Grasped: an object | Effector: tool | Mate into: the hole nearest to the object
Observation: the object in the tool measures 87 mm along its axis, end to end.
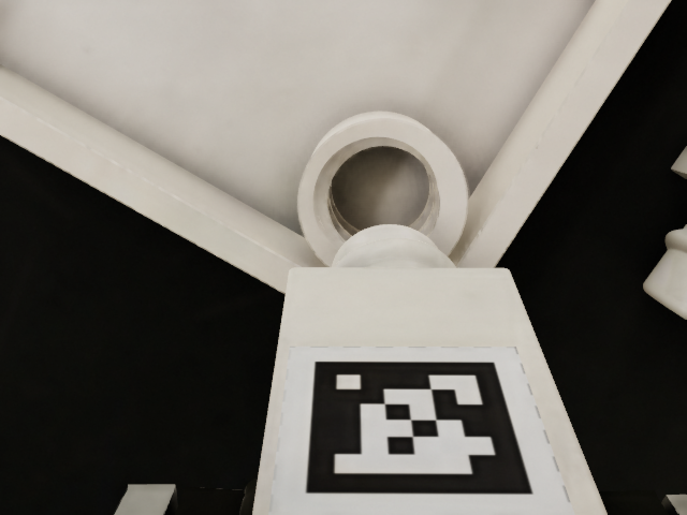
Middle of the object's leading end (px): [387, 273]
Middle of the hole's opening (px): [378, 200]
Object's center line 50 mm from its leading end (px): [407, 479]
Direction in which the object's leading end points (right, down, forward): [0.01, -0.46, 0.89]
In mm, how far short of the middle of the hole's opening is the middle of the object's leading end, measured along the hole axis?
Hard to tell from nearly end-on: probably 4 to 20 mm. A look from the side would help.
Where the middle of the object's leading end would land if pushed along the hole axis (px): [385, 254]
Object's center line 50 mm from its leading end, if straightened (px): [405, 393]
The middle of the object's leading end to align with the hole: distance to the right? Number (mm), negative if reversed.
-1
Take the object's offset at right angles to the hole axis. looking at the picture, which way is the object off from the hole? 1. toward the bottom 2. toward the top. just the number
1
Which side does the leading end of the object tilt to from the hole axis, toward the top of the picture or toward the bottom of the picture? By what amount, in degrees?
Up, 13°
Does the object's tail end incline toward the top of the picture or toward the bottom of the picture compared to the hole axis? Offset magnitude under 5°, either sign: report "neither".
Down
